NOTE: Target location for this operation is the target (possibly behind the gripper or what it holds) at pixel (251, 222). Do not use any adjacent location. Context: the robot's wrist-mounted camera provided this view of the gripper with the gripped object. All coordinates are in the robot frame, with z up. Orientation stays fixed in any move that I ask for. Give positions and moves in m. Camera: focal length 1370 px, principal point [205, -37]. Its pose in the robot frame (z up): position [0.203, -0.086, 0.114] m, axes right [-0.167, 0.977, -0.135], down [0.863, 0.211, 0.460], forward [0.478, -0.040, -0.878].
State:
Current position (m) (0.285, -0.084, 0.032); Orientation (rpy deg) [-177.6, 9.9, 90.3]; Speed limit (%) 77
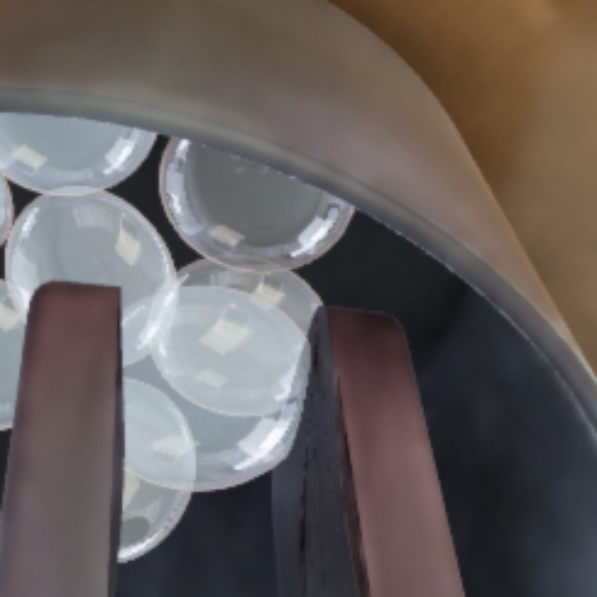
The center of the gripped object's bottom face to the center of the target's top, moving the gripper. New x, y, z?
(0.284, -0.082, 0.015)

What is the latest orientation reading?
[-177.6, 9.9, 90.3]
